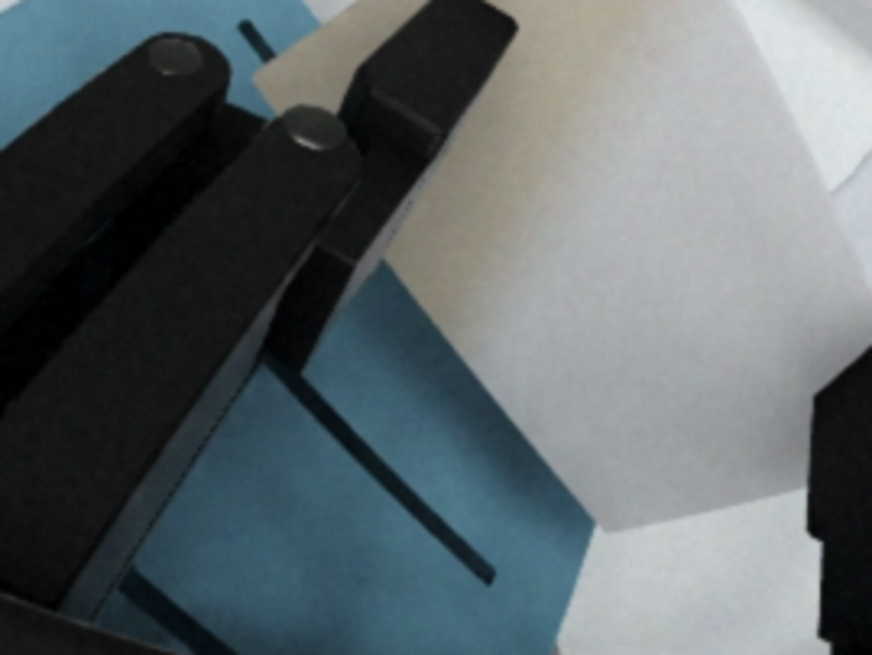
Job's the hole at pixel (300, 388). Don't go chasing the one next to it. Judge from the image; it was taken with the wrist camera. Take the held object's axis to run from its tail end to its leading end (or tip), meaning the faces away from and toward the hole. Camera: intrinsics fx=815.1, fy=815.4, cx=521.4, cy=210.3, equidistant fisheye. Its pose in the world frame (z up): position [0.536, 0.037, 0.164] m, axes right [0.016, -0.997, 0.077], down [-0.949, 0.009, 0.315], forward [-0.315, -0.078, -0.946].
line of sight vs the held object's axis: 55°
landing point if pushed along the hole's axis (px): (373, 369)
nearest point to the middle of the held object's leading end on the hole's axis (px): (376, 361)

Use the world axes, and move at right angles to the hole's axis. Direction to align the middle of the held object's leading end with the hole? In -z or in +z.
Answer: +z

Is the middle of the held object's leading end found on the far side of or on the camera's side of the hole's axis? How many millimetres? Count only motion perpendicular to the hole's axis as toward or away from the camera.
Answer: far side, 11.9 mm

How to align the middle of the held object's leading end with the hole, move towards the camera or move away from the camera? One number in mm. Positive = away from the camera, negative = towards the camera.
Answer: -11.9

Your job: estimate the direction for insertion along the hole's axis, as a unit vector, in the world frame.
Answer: [-0.52, 0.71, -0.47]

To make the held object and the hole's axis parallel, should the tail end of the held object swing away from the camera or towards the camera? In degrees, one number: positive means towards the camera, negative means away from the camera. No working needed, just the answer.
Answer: +6

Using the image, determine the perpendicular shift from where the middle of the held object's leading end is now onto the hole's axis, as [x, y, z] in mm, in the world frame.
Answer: [2.4, 7.6, 8.9]

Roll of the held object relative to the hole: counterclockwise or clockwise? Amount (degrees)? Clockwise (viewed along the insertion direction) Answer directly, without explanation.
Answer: counterclockwise, 1°
